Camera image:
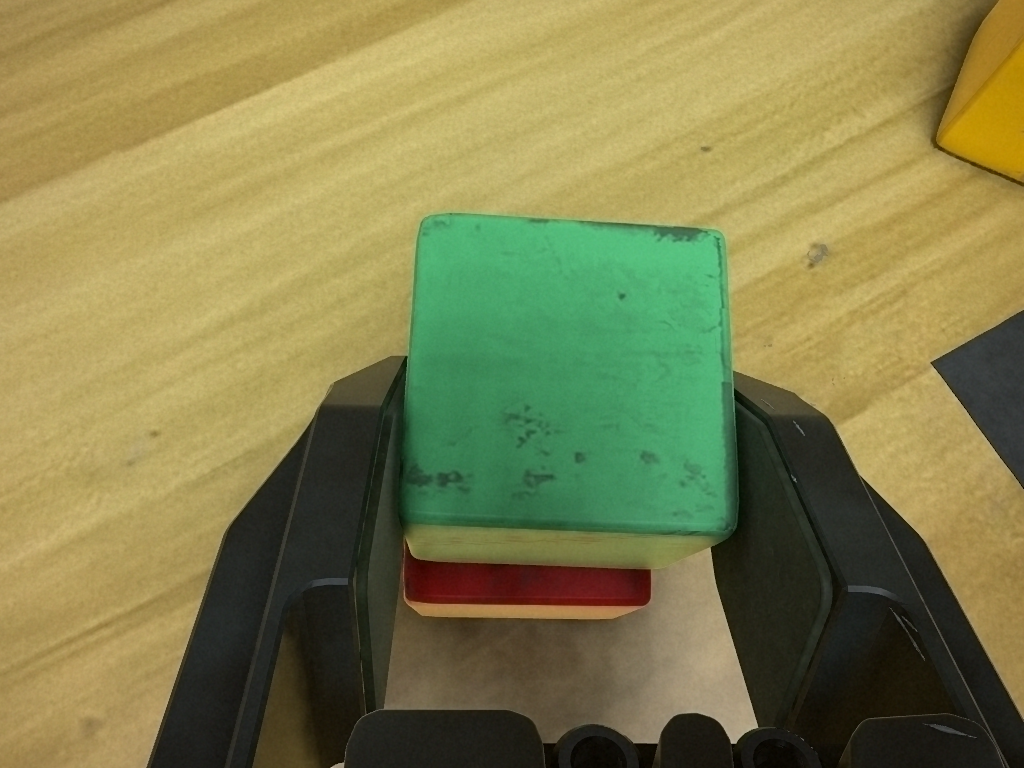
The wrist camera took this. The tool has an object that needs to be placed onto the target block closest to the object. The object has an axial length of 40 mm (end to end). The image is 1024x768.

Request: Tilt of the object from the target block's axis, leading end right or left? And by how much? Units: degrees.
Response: 1.2 degrees left
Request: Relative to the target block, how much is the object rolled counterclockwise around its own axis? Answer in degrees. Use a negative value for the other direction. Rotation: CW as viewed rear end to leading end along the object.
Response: -1.2
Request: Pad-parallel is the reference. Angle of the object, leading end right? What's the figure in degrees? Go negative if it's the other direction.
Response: -0.8
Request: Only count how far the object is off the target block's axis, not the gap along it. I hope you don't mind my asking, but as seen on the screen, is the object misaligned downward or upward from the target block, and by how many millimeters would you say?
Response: Upward, 6 mm
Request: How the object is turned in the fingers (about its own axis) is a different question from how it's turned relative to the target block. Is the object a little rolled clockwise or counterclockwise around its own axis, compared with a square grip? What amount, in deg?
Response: 1.4 degrees clockwise
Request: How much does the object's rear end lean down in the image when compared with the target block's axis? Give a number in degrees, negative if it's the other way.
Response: 0.2
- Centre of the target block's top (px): x=529, y=480
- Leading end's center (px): x=541, y=443
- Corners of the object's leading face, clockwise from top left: x=426, y=323, x=659, y=335, x=664, y=571, x=410, y=561
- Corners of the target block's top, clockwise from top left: x=412, y=363, x=645, y=368, x=655, y=606, x=400, y=603
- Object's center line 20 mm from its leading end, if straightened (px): x=551, y=409
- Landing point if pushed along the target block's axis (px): x=540, y=446
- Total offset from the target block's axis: 6 mm
